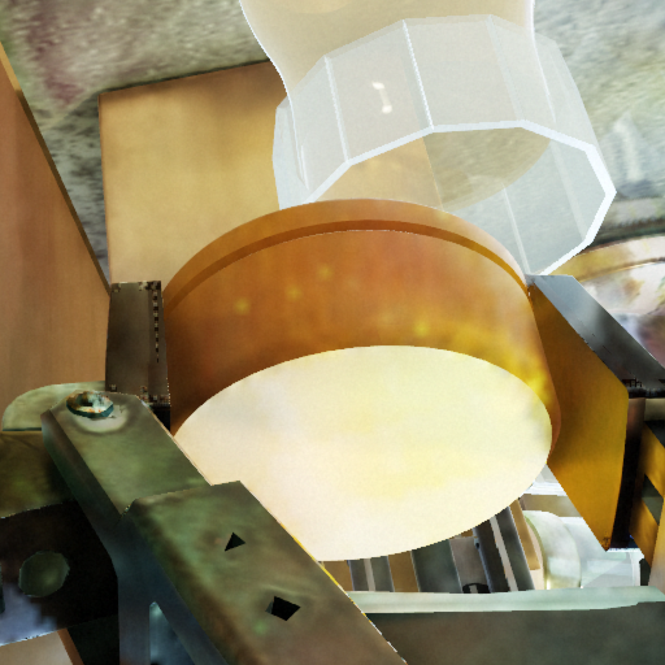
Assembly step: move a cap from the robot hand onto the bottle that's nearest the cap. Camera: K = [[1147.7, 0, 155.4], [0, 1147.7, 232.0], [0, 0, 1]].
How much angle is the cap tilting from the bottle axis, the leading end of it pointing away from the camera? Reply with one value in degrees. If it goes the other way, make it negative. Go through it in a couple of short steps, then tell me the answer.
Leading end at (336, 327)
20 mm back along its center line: (355, 441)
If it were straight, that would be at (359, 453)
The difference has a component of 11.2 px nearer to the camera
At about 3.22 px/mm, that's 11.2 / 3.22 = 3.5 mm
Its back end leans asin(3.5 / 20) = 10° that way, so its leading end points further from the camera
Answer: 10
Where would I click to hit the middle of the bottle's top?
(447, 228)
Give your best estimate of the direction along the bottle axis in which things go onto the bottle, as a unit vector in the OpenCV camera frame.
[-0.07, -0.80, 0.59]
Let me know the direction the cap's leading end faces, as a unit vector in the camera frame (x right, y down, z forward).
[-0.02, -0.70, 0.72]
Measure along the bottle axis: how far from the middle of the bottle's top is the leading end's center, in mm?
12.4 mm
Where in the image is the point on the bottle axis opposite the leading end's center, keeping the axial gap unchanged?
(466, 299)
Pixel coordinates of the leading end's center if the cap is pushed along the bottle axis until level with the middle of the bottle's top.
(323, 257)
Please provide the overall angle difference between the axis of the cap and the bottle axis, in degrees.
10
